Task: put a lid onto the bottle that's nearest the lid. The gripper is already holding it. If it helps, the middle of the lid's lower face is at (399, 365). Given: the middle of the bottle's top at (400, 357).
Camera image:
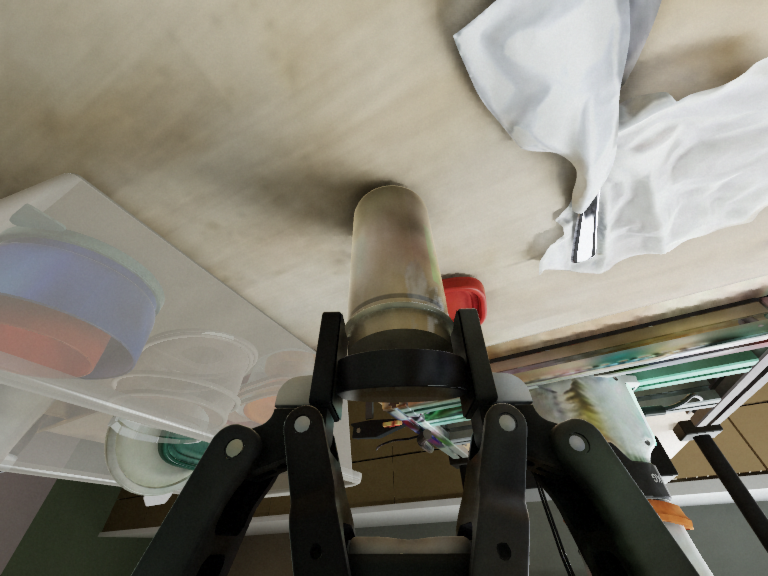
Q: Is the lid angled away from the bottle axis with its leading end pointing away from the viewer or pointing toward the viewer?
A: Toward
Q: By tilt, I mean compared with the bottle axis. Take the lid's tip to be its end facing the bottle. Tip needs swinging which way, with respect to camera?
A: Away from the camera.
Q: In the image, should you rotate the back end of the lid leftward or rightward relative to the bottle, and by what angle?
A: Rightward, 2°
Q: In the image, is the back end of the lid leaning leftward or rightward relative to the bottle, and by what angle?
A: Leftward, 2°
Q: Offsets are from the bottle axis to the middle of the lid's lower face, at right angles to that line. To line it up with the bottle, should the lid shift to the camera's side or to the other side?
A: the other side
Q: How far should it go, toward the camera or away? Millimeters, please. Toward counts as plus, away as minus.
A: -8 mm
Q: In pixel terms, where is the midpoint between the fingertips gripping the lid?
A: (398, 318)
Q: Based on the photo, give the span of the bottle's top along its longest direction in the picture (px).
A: 105 px
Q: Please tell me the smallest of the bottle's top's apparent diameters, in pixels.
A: 51 px
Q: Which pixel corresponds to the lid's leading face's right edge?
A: (464, 363)
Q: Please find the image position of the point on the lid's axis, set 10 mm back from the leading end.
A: (400, 391)
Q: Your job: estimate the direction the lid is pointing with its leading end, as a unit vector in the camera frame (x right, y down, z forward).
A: [-0.01, -0.90, 0.44]
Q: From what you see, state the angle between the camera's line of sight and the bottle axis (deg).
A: 62°
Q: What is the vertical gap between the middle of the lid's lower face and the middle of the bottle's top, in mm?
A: 7 mm
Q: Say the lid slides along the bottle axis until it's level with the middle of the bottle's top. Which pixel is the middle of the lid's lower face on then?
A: (398, 348)
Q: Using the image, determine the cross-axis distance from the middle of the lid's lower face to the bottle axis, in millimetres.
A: 8 mm
